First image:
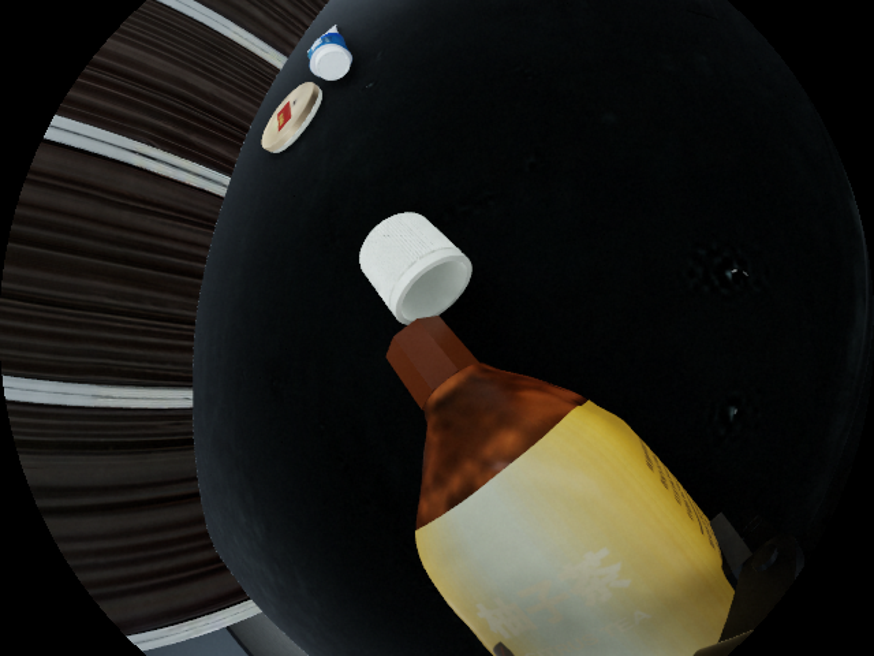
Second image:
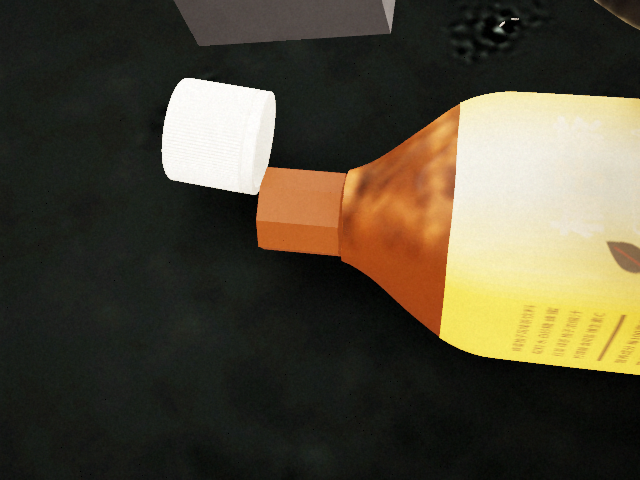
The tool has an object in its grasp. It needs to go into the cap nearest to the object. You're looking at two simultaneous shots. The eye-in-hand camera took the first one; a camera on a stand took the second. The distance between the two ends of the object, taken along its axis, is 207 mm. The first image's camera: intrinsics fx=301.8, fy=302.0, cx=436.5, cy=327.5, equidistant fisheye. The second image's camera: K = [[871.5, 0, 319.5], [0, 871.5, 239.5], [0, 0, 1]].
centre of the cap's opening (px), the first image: (435, 292)
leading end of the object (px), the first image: (416, 341)
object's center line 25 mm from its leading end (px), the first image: (460, 398)
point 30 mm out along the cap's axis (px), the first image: (497, 365)
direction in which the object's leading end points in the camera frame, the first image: [-0.56, -0.66, 0.50]
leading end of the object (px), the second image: (265, 208)
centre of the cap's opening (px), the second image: (264, 143)
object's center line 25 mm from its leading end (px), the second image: (355, 216)
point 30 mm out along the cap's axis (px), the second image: (369, 162)
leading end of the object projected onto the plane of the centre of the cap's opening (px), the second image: (250, 206)
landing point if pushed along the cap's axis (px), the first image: (409, 332)
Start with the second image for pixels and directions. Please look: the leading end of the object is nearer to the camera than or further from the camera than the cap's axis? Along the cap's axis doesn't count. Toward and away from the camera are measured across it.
nearer
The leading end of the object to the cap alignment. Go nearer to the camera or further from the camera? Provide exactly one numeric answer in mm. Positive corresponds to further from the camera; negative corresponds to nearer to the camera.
4
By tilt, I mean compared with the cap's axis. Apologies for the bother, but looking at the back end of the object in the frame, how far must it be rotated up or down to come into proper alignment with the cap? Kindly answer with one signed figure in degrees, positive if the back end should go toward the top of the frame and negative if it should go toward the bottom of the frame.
-5°
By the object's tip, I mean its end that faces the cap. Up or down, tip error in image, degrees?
Down 5°
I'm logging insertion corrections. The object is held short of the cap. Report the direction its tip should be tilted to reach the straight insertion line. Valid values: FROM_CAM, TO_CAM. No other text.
TO_CAM
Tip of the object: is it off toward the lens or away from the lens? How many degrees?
Away from the lens, 3°
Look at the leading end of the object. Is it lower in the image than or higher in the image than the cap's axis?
lower
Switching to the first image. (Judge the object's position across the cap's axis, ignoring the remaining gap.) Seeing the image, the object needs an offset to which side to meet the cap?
The right
